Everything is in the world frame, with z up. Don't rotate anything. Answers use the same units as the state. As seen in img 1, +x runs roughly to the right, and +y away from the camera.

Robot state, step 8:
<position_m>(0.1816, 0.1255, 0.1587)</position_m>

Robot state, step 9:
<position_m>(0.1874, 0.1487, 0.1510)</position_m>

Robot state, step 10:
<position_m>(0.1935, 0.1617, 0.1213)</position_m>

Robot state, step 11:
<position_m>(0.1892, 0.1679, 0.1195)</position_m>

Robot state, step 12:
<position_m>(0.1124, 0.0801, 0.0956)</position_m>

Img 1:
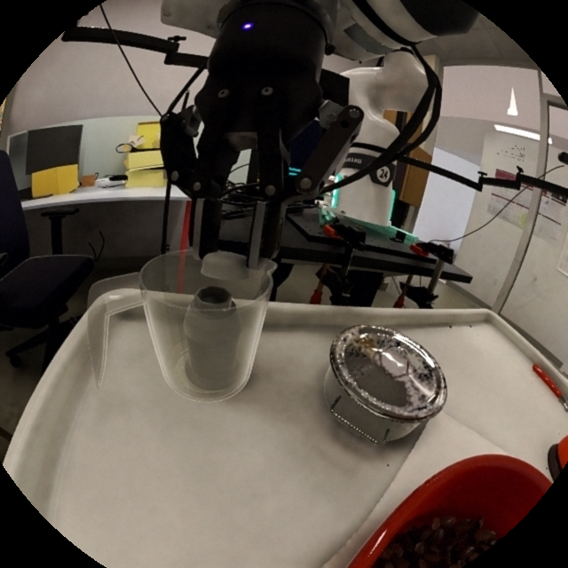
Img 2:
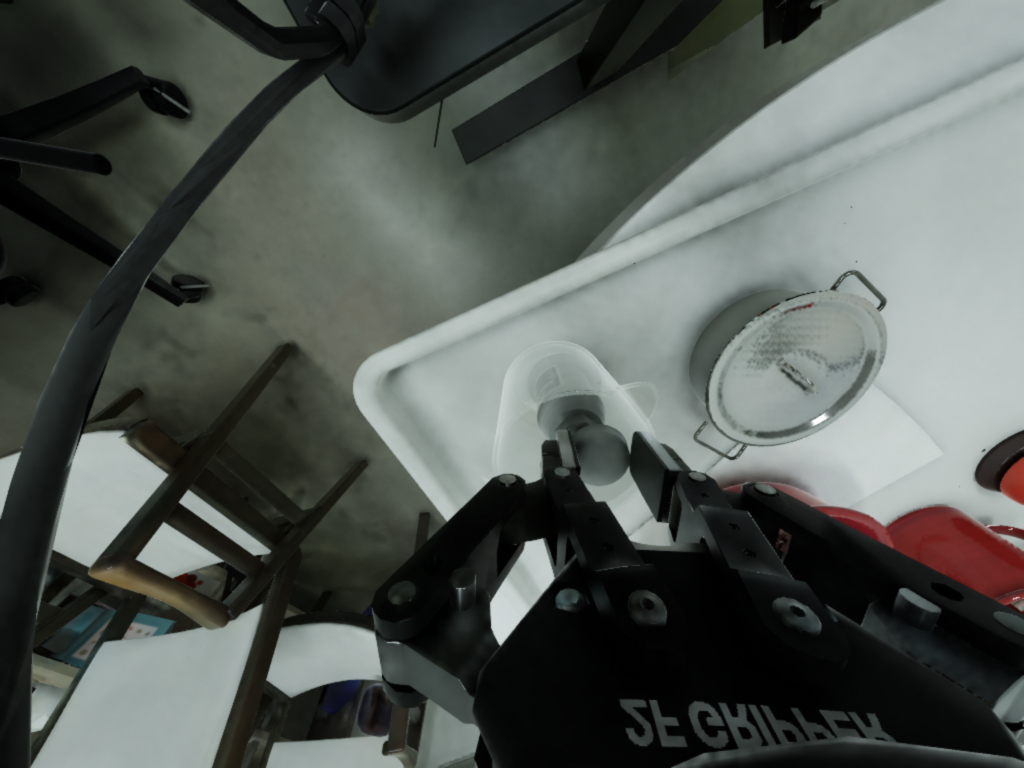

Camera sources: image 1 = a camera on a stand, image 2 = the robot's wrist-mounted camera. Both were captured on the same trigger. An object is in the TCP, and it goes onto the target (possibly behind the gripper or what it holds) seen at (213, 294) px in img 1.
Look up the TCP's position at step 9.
(0.1874, 0.1487, 0.1510)

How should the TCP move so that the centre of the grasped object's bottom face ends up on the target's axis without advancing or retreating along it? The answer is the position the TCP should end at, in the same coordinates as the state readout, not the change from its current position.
(0.1063, 0.0775, 0.0956)
